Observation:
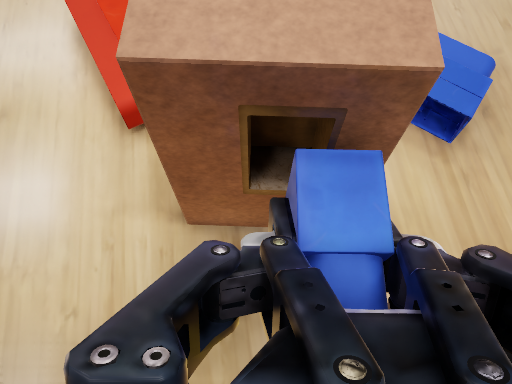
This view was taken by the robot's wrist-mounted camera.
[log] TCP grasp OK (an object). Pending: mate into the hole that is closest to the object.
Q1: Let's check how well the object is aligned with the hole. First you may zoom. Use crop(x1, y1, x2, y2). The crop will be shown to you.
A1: crop(170, 50, 460, 340)
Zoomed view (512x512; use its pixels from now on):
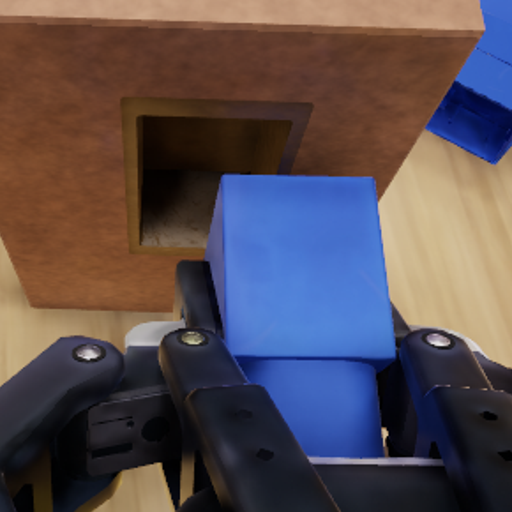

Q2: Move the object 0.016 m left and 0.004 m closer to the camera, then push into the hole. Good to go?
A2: Yes. It's already straight, so go ahead.

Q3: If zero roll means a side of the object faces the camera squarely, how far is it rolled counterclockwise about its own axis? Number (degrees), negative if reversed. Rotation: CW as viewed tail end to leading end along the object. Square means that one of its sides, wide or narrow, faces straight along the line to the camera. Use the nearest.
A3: -11

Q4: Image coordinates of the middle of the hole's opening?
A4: [203, 193]

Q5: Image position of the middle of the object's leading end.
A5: [272, 239]

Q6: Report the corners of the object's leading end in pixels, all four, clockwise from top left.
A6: [221, 173], [376, 176], [308, 286], [197, 284]

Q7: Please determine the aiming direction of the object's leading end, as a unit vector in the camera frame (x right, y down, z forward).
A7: [0.01, -0.92, 0.40]

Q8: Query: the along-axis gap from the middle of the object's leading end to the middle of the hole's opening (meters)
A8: 0.011 m

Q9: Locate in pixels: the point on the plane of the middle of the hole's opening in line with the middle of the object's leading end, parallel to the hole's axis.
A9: [270, 198]

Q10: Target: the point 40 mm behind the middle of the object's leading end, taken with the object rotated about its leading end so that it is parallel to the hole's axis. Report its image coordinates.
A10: [278, 404]
